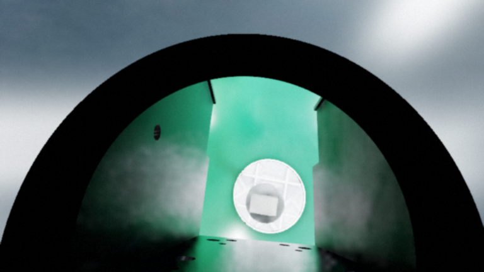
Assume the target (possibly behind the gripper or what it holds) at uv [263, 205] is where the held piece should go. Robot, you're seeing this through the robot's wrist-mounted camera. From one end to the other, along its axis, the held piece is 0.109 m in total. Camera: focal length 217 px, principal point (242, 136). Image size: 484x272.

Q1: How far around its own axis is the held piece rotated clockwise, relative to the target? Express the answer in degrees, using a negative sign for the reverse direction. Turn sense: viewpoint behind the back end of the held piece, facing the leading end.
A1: -5.6
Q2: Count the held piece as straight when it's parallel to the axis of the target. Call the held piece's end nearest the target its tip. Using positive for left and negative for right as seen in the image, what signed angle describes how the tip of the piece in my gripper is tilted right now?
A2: 6.0°
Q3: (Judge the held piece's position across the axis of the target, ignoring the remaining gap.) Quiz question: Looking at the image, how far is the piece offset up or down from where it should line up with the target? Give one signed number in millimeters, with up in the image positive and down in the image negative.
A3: +5 mm
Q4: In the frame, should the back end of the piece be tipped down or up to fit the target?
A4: down
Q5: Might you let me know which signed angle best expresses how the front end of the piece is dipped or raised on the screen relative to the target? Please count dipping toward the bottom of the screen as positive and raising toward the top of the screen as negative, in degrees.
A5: +8.0°
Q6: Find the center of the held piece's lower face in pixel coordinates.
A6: (258, 201)
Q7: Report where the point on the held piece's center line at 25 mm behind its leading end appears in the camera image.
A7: (262, 197)
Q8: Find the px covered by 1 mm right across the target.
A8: 1.5
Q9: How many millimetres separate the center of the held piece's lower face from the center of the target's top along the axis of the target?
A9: Unclear when looking along the axis: about 31 to 47 mm. A side view would settle it.
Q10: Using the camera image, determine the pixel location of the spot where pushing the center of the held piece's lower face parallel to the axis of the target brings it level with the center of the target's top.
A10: (260, 197)
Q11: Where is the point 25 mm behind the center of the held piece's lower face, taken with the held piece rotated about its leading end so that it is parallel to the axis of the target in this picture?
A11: (256, 205)
